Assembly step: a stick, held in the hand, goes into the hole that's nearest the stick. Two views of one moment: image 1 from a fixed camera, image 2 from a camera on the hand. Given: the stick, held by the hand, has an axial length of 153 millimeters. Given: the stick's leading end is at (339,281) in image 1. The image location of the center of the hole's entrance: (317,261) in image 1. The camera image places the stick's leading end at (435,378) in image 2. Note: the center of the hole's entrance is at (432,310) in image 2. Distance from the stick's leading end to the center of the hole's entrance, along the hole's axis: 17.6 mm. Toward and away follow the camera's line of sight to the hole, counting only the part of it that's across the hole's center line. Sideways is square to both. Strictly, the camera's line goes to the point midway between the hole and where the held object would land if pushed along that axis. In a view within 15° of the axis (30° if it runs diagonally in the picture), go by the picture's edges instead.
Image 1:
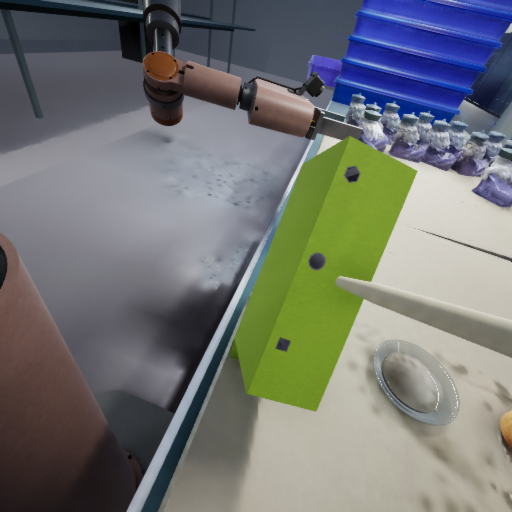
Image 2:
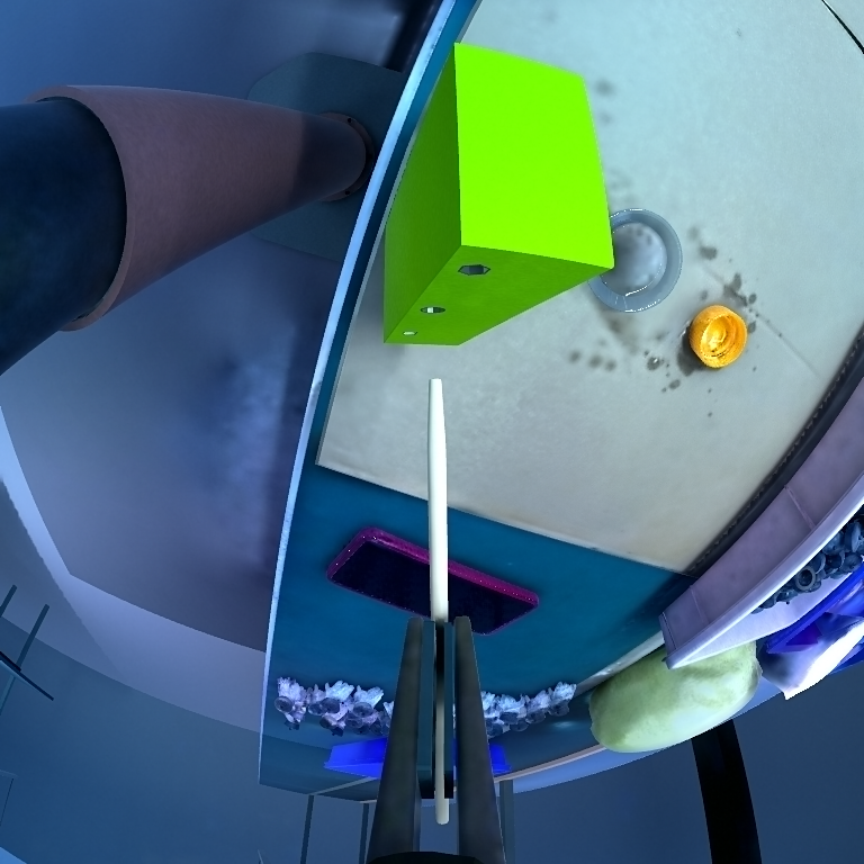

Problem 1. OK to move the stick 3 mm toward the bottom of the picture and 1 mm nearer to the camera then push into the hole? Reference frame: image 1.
No. That move goes the wrong way. Tilt the stick's rear end 4 degrees toward the bottom of the picture, pivoting on its leading end. Move the stick 3 mm toward the top of the picture and 1 mm nearer to the camera. Then slide it straight in.
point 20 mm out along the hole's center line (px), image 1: (344,272)
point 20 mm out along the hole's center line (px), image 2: (433,386)
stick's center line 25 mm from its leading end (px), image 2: (436,473)
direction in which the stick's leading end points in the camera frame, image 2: [-0.02, -1.00, 0.02]
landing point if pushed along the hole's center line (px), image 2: (434,313)
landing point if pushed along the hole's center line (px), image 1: (316,270)

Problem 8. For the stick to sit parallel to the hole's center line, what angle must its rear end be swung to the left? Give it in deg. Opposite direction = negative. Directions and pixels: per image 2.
+1

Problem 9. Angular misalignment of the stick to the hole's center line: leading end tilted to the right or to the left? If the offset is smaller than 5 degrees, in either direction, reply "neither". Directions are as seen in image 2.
neither

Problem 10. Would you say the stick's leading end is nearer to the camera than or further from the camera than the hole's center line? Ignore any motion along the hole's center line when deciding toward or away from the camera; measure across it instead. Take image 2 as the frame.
further

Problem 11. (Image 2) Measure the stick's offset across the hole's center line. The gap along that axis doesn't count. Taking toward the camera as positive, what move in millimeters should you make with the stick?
3 mm
